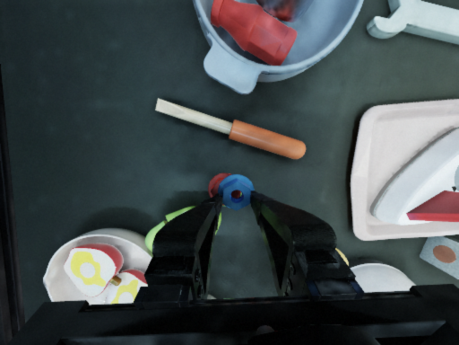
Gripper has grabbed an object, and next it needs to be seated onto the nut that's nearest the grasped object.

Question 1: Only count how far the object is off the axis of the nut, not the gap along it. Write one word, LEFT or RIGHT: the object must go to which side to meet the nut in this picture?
LEFT
